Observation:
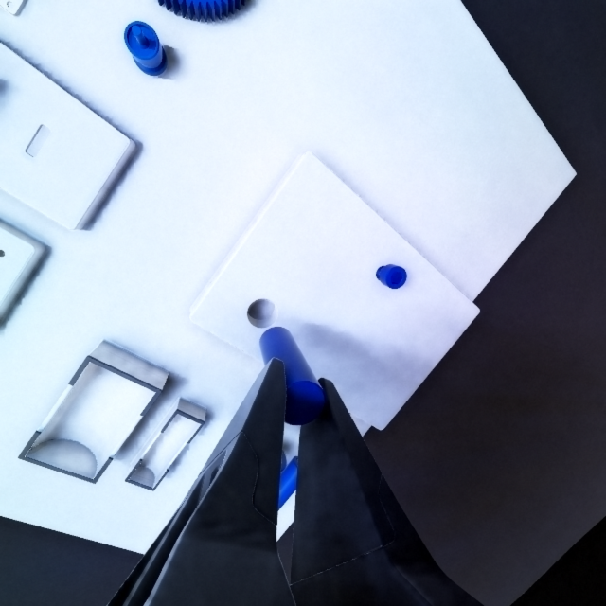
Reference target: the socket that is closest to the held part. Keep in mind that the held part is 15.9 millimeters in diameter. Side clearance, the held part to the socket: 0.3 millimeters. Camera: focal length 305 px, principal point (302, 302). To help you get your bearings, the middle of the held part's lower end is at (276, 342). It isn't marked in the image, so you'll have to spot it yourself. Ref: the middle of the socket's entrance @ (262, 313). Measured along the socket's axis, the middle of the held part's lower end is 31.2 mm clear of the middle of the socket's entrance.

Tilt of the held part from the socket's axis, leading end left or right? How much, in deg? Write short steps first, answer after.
Leading end at (276, 342)
30 mm back along its center line: (289, 374)
If it were straight, that would be at (288, 374)
The difference has a component of 1.2 px right
At about 2.74 px/mm, that's 1.2 / 2.74 = 0.4 mm
Its back end leans asin(0.4 / 30) = 1° that way, so its leading end points left
Answer: left, 1 degree
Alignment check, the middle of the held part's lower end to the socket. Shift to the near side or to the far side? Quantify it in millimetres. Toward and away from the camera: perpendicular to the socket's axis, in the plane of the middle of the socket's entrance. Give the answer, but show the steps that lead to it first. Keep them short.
Leading end at (276, 342), socket at (262, 313)
Gap along the axis ≈ 31.2 mm
Pushed straight in, it lands at (268, 319)
Its miss has a component of 7.8 px to the far side
Scale that way ≈ 1.7 px/mm
Offset = 7.8 / 1.7 = 4.6 mm
Answer: near side, 4.6 mm
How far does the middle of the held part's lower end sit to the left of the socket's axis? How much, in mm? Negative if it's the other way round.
-1.7
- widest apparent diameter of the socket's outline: 31 px
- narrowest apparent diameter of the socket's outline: 29 px
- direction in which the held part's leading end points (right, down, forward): [-0.24, -0.27, 0.93]
